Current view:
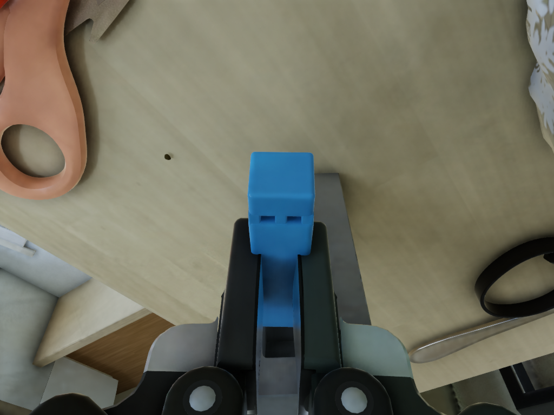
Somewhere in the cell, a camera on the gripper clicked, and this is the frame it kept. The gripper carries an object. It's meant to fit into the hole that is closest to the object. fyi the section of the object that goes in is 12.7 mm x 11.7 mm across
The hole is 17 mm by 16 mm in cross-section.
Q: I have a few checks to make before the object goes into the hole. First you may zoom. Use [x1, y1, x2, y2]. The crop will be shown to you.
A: [160, 160, 380, 380]
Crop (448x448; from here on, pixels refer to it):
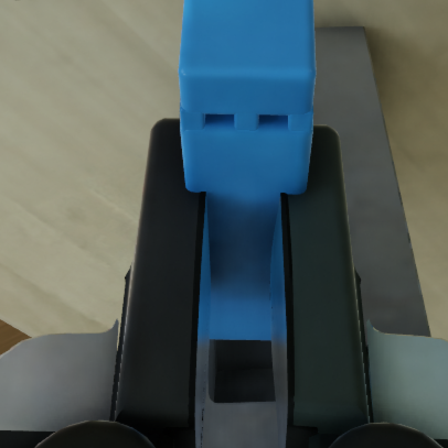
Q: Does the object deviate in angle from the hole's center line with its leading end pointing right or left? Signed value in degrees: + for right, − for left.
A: -1
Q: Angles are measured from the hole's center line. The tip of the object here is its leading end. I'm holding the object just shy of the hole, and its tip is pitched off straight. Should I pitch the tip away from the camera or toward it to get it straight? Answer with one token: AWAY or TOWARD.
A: TOWARD
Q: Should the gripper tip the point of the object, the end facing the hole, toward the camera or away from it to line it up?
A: Toward the camera
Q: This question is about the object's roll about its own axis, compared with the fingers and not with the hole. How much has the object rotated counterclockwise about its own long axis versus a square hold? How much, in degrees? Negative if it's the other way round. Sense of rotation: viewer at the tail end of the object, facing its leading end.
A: 0
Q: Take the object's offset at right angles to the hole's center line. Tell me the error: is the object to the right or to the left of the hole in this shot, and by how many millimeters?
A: To the left, 2.7 millimeters
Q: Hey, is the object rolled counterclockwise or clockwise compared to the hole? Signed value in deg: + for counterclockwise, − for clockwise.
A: -3
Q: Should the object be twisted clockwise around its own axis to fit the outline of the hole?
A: no
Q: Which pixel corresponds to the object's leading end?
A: (245,305)
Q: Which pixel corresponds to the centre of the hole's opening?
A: (263,352)
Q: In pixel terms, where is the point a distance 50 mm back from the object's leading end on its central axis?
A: (250,98)
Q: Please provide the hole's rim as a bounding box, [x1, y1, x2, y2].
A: [207, 306, 323, 403]
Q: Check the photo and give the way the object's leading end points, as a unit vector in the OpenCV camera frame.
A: [0.00, 0.60, 0.80]
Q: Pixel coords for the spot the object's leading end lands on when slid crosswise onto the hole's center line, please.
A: (263,306)
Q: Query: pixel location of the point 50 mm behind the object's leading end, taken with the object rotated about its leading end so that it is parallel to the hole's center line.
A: (242,37)
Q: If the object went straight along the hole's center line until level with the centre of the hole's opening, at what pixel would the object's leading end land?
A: (245,351)
